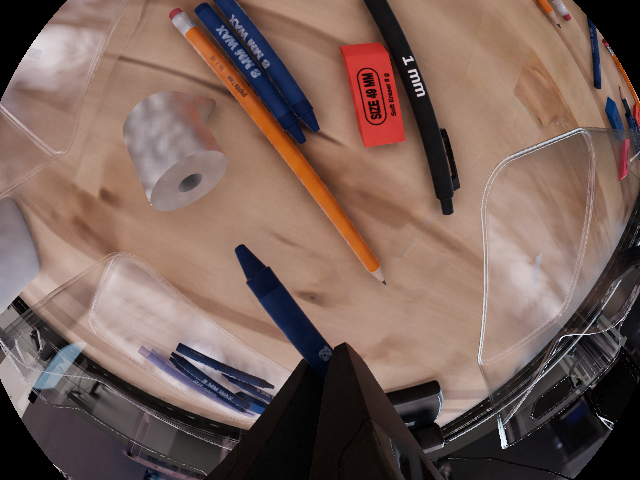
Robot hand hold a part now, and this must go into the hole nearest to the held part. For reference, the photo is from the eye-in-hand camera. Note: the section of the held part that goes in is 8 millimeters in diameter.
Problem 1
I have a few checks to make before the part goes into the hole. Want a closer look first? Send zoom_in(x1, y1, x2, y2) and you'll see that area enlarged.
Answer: zoom_in(70, 100, 330, 360)
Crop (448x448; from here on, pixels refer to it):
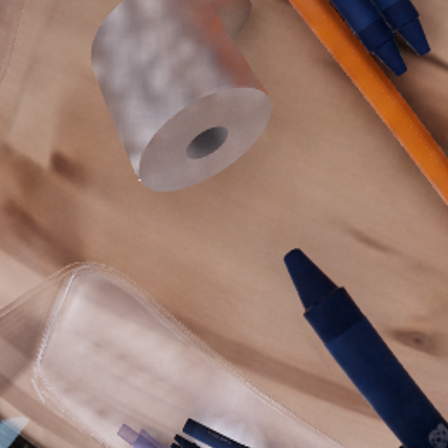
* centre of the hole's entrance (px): (207,143)
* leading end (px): (290,252)
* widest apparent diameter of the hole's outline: 48 px
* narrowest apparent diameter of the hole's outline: 23 px
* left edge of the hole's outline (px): (187,156)
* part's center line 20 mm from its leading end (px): (363,355)
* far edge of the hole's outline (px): (212,152)
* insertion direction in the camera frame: [-0.59, -0.81, 0.00]
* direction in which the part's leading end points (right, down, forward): [-0.58, -0.82, -0.02]
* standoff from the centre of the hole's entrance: 26.7 mm
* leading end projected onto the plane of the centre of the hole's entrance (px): (211,127)

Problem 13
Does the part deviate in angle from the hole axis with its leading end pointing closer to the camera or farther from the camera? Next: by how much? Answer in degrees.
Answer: 1.4° closer

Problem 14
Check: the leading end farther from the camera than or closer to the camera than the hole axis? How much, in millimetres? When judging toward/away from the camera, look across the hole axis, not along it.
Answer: 4.2 mm closer

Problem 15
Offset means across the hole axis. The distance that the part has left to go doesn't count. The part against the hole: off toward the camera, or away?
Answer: toward the camera
